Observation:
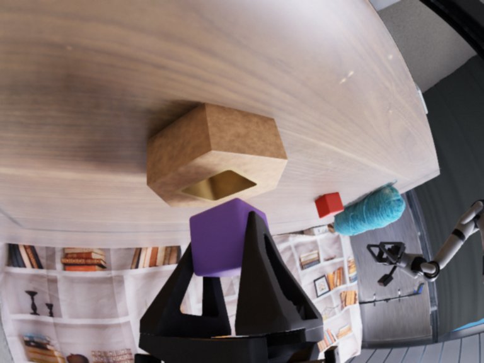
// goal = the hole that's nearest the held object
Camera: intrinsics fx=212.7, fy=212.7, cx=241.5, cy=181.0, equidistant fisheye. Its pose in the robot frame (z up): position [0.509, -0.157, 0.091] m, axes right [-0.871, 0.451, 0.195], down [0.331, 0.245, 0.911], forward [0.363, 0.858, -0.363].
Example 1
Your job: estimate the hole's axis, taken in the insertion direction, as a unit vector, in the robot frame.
[0.00, 0.00, -1.00]
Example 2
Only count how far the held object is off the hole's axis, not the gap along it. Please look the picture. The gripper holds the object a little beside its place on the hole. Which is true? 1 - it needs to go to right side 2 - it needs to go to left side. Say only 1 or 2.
2
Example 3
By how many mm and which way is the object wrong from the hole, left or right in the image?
2 mm right
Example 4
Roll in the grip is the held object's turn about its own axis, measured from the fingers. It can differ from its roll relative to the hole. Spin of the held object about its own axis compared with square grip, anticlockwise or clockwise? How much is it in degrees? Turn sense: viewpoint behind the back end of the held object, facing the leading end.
0°
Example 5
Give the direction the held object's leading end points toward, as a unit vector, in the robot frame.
[0.05, 0.15, -0.99]
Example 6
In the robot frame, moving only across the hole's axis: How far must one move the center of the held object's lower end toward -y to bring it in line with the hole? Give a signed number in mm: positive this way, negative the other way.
1
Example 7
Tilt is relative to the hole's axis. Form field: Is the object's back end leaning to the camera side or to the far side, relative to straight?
The back end leans 9° to the camera side.
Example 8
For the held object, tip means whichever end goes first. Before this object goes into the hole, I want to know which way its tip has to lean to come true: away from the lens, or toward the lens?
Toward the lens
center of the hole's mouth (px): (220, 187)
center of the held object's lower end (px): (228, 214)
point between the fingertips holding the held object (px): (227, 225)
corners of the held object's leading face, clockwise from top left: (187, 216), (237, 195), (265, 212), (222, 228)
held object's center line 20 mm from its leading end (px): (232, 241)
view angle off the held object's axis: 68°
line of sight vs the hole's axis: 69°
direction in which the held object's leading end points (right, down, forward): [-0.17, -0.85, 0.50]
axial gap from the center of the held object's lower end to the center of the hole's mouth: 21 mm
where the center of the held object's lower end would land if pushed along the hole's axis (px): (223, 187)
